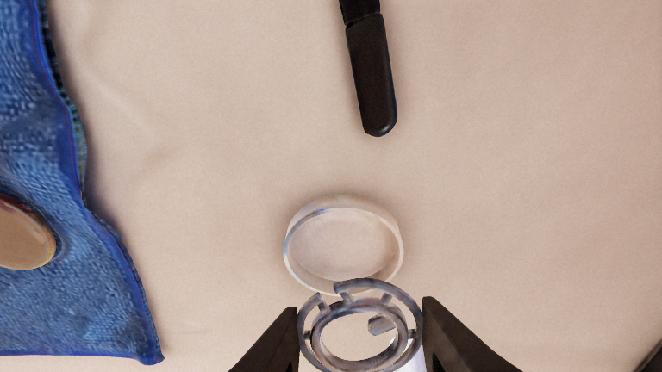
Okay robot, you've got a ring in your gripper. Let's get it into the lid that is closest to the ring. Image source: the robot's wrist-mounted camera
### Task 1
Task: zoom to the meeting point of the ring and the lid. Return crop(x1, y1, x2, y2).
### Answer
crop(160, 42, 490, 372)
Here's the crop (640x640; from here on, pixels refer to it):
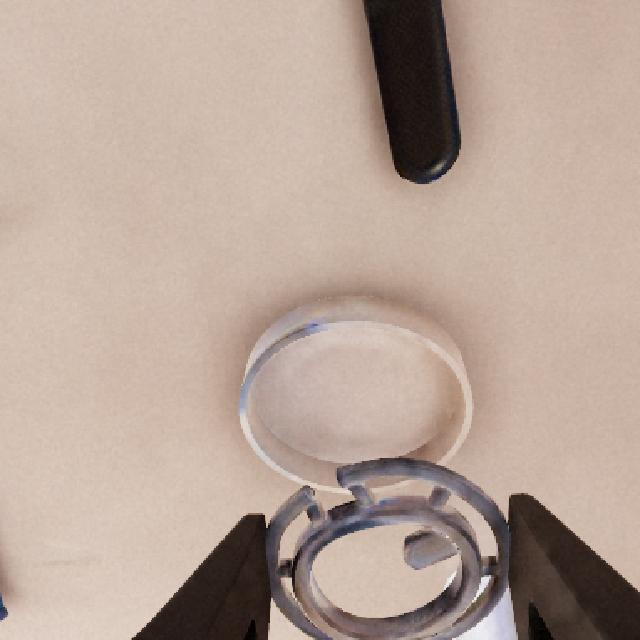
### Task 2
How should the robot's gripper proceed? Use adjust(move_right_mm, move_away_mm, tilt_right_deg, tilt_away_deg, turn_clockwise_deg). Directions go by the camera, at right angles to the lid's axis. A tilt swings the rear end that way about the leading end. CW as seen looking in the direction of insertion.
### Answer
adjust(-4.0, 5.4, 1, 8, 0)
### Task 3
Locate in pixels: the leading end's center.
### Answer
x=382, y=556
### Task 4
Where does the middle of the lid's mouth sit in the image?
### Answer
x=355, y=414
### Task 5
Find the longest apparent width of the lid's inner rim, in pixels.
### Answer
219
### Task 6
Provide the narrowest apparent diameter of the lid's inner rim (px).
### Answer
161
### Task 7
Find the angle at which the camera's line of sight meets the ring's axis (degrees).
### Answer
46
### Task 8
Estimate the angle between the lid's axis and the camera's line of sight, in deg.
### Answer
44
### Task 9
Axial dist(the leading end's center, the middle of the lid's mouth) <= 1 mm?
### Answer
no
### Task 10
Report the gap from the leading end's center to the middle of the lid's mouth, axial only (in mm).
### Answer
37.0
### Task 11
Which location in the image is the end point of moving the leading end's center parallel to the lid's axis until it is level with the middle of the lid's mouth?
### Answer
x=374, y=394
